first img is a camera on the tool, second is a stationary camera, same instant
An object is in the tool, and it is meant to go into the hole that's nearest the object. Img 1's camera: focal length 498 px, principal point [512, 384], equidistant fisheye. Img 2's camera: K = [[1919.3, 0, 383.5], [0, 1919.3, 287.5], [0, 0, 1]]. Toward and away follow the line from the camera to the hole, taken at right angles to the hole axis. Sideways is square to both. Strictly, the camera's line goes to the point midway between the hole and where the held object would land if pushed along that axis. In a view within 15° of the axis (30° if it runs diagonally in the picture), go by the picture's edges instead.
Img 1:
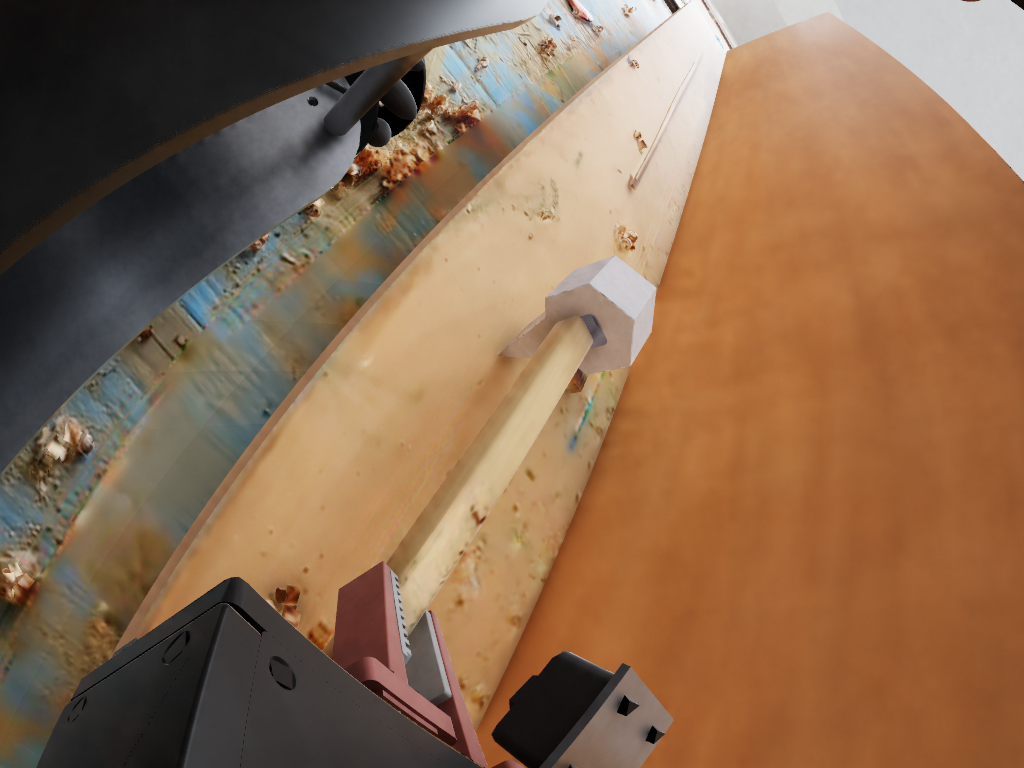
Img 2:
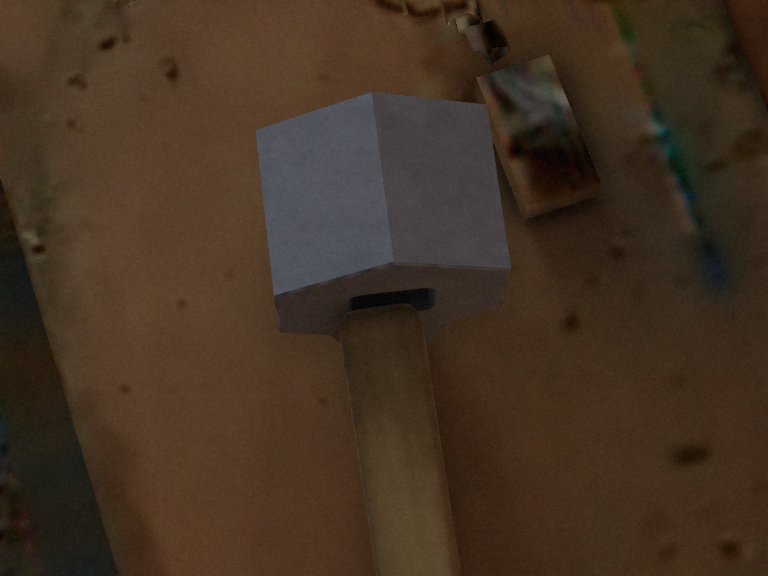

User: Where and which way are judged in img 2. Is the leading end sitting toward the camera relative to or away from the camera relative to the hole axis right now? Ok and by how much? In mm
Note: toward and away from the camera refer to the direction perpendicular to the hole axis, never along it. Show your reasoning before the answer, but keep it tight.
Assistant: Img 2: leading end at [378, 318], hole at [392, 303]
Img 1: leading end at [575, 330], hole at [587, 332]
Let g be the gap along the axis, d the offset away from img 2's camera, and s the offset to the right in img 2
s ≈ -3.6 mm
In img 2 it looks 3.2 mm out along the axis: 0.96 g + 0.27 d = 3.2
In img 1 it looks 3.7 mm out along the axis: 0.64 g + 0.69 d + 0.35 s = 3.7
Solving: g = 1.8 mm, d = 5.5 mm
Answer: Away, 5.5 mm
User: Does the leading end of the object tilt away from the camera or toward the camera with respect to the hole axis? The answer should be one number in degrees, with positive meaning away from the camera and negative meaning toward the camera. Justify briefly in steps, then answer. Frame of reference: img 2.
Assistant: Leading end at [378, 318]
50 mm back along its center line: [410, 520]
If it were straight, that would be at [405, 526]
The difference has a component of 4.0 px toward the camera
At about 0.7 px/mm, that's 4.0 / 0.7 = 5.7 mm
Its tail end leans asin(5.7 / 50) = 7° that way, so its leading end points away from the camera
Answer: +7
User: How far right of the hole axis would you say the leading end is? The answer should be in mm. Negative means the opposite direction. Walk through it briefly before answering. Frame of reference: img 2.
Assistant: Leading end at [378, 318], hole at [392, 303]
Gap along the axis ≈ 1.8 mm
Pushed straight in, it lands at [377, 311]
Its miss has a component of 15.1 px left
Scale that way ≈ 4.23 px/mm
Offset = 15.1 / 4.23 = 3.6 mm
Answer: -3.6
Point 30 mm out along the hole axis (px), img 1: [564, 360]
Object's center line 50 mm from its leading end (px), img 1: [544, 379]
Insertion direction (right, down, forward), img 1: [0.51, -0.57, 0.65]
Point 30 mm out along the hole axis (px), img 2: [408, 427]
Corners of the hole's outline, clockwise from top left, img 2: [347, 296], [437, 286], [434, 309], [348, 319]
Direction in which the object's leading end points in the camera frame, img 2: [-0.14, -0.91, 0.39]
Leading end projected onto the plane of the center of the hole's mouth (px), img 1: [576, 329]
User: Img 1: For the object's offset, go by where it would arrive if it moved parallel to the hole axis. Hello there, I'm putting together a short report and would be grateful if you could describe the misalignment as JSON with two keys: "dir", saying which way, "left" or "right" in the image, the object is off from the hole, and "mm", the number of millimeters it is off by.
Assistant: {"dir": "left", "mm": 5.7}
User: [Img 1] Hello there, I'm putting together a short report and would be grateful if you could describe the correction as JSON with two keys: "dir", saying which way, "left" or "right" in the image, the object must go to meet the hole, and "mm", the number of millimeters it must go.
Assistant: {"dir": "right", "mm": 5.7}
